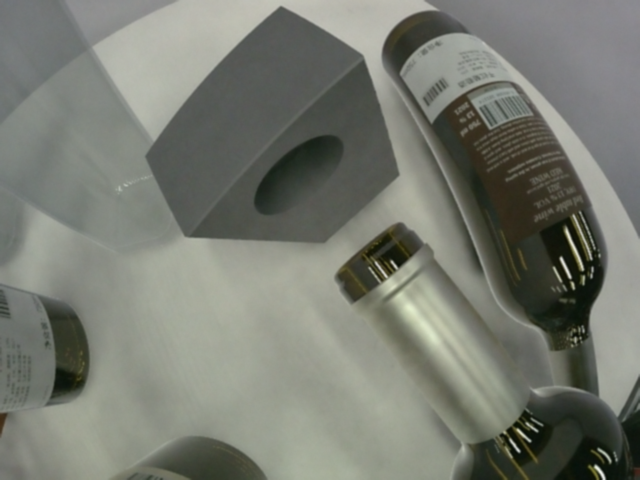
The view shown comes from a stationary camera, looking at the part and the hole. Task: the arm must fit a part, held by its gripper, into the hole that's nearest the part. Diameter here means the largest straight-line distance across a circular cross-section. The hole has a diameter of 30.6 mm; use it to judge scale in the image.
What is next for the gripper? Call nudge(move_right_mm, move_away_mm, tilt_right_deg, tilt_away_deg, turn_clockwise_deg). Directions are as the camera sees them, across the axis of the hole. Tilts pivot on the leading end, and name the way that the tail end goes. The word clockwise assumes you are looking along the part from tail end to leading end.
nudge(-1.2, -12.1, 0, -1, 0)
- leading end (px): (366, 248)
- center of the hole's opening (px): (301, 177)
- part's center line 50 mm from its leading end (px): (464, 373)
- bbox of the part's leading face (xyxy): [330, 218, 401, 277]
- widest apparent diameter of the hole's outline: 110 px
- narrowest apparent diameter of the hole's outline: 48 px
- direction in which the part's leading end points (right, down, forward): [-0.61, -0.76, 0.21]
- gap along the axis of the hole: 25.3 mm
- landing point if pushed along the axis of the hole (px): (315, 187)
